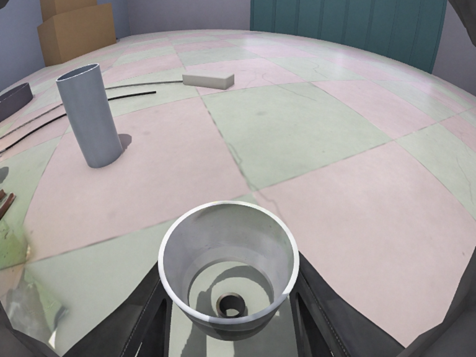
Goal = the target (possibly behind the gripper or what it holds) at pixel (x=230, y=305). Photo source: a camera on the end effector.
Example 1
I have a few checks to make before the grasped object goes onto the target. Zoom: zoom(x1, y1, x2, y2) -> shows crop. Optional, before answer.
zoom(160, 210, 300, 350)
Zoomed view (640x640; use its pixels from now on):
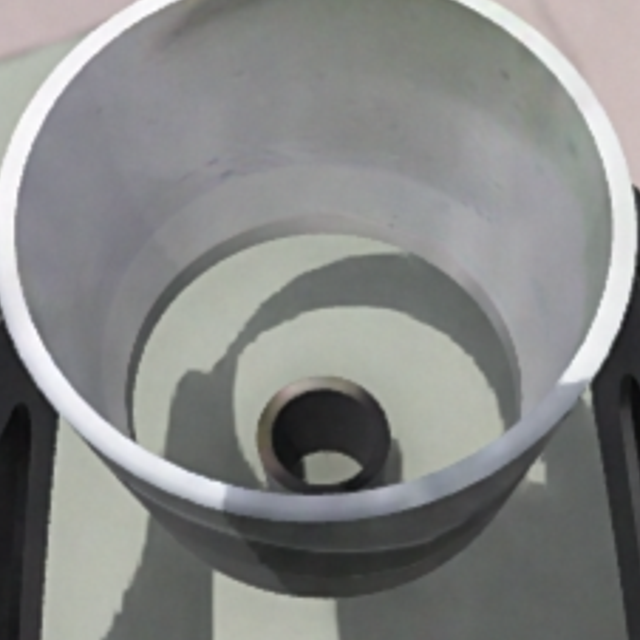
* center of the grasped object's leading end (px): [324, 400]
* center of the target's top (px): [323, 435]
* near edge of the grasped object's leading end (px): [338, 598]
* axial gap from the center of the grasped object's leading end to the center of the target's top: 6.0 mm
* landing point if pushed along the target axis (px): [324, 413]

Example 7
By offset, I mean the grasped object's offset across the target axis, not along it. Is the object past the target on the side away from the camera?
Yes

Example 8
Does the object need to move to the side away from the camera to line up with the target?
No

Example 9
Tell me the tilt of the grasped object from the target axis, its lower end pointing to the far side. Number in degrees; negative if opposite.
0.7
